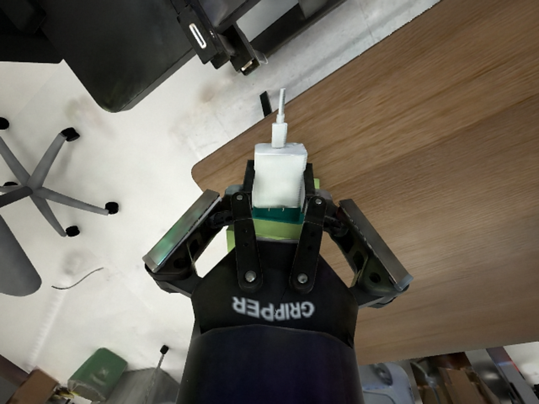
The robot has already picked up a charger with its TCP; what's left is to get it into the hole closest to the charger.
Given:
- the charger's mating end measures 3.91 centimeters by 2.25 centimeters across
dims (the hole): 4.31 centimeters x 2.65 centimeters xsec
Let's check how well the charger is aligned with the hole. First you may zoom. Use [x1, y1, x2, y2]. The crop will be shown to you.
[200, 40, 400, 240]
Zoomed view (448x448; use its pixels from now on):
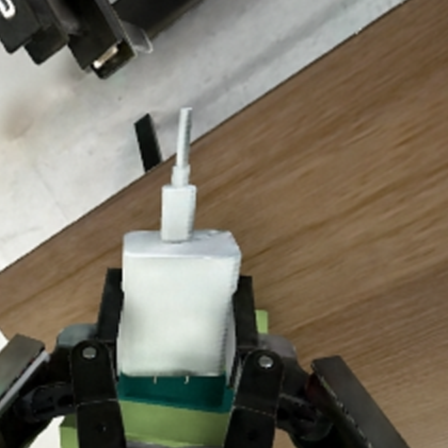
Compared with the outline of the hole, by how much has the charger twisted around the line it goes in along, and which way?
Anticlockwise, 16.0°.
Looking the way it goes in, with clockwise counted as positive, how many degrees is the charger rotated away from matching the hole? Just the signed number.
-16.0
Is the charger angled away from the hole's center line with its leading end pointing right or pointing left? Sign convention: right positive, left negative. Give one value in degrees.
-1.4
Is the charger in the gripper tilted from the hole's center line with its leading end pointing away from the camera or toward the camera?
away
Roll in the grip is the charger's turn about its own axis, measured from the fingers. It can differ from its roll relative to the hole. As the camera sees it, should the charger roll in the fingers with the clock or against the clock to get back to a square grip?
with the clock
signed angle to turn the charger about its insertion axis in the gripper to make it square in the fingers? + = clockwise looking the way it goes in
+7.6°
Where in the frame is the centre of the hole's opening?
(169, 384)
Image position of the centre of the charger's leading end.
(170, 379)
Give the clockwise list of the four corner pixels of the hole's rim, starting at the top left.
(124, 362), (226, 373), (222, 409), (108, 395)
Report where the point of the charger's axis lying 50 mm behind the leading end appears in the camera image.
(178, 260)
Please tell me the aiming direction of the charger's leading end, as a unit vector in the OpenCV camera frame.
[-0.04, 0.83, 0.56]
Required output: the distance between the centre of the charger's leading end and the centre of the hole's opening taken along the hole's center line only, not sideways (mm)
0.9 mm
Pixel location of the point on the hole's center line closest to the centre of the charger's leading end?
(170, 382)
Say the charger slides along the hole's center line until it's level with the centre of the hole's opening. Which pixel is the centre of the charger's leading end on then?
(170, 380)
